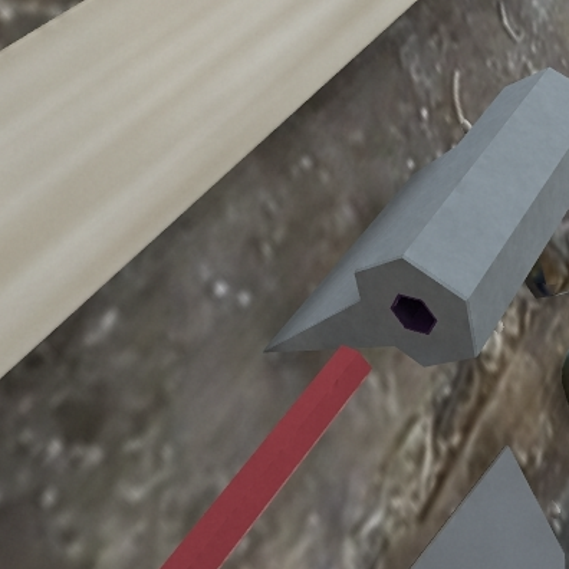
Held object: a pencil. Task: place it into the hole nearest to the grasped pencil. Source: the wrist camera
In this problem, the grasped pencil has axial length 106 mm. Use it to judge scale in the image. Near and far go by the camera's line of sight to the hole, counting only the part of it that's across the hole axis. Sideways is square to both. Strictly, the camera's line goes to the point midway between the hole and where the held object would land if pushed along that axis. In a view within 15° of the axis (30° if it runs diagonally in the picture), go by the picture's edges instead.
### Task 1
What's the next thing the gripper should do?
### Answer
Tilt the pencil's back end 6.7° toward the viewer, pivoting on its leading end. Move the pencil 3 mm to the right and 2 mm toward the viewer. Then push it straight in.
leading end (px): [354, 361]
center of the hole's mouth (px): [413, 314]
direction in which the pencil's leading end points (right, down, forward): [0.59, -0.55, 0.59]
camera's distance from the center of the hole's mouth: 14.5 cm
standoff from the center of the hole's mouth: 11 mm
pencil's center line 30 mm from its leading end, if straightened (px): [226, 533]
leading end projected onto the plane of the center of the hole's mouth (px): [393, 308]
